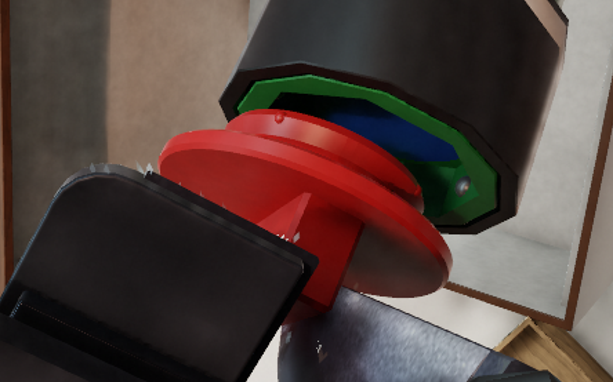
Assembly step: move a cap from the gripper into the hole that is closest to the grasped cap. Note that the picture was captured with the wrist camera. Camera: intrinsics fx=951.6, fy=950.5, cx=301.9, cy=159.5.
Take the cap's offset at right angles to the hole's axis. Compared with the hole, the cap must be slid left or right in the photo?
Right
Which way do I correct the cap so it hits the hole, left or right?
right
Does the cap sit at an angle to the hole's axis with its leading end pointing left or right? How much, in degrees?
Right, 0.4°
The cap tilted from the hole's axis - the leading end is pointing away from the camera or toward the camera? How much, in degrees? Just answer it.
Toward, 1.6°
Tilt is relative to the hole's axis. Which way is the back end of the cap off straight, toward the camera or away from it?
Away from the camera, by 1.6°.
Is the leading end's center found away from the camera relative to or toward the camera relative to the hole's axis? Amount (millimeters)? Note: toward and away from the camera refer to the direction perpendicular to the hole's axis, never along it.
Toward, 0.6 mm
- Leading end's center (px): (325, 165)
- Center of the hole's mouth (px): (363, 158)
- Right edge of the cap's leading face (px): (425, 207)
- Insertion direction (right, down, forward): [0.36, -0.84, 0.40]
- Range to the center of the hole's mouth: 18.5 cm
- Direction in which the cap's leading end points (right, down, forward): [0.37, -0.85, 0.37]
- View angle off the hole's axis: 64.9°
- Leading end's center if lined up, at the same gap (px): (355, 179)
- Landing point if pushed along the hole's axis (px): (334, 145)
